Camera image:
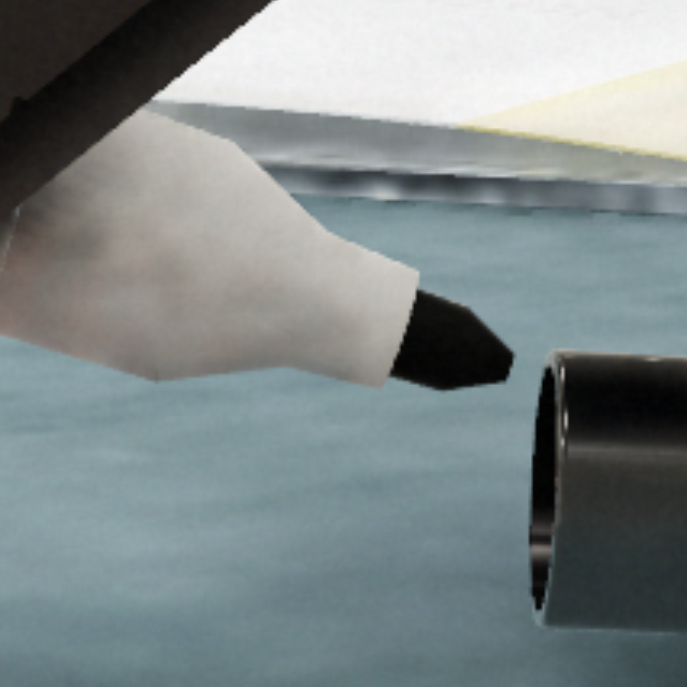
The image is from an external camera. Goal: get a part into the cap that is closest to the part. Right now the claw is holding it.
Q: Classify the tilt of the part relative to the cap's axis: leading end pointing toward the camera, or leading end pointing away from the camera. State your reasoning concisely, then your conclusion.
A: If it were straight, the part would be seen about 85° from end-on
It's seen about 83° from end-on
Its back end leans 85 - 83 = 2° toward the camera, so its leading end points away from the camera
So: away
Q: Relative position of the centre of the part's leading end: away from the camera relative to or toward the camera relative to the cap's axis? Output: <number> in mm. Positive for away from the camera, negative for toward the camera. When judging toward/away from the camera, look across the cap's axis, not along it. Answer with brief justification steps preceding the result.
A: Leading end at (509, 367), cap at (543, 488)
Gap along the axis ≈ 2.5 mm
Pushed straight in, it lands at (557, 369)
Its miss has a component of 8.8 px toward the camera
Scale that way ≈ 1.94 px/mm
Offset = 8.8 / 1.94 = 4.5 mm
So: -4.5
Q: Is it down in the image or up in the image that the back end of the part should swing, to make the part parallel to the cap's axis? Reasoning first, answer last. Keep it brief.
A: Leading end at (509, 367)
20 mm back along its center line: (137, 243)
If it were straight, that would be at (119, 349)
The difference has a component of 105.9 px up in the image
At about 19.8 px/mm, that's 105.9 / 19.8 = 5.3 mm
Its back end leans asin(5.3 / 20) = 15° that way, so its leading end points down in the image
So: down
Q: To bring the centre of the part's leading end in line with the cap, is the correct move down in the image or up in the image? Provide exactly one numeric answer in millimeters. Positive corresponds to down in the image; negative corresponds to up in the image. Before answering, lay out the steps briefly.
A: Leading end at (509, 367), cap at (543, 488)
Gap along the axis ≈ 2.5 mm
Pushed straight in, it lands at (557, 369)
Its miss has a component of 119.5 px up in the image
Scale that way ≈ 19.23 px/mm
Offset = 119.5 / 19.23 = 6.2 mm
So: 6.2
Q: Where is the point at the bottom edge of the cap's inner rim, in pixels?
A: (537, 612)
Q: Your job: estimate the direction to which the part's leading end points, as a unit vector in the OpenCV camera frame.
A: [0.94, 0.30, 0.14]
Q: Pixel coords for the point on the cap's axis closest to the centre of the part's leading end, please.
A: (496, 486)
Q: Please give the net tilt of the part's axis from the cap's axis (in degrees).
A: 16
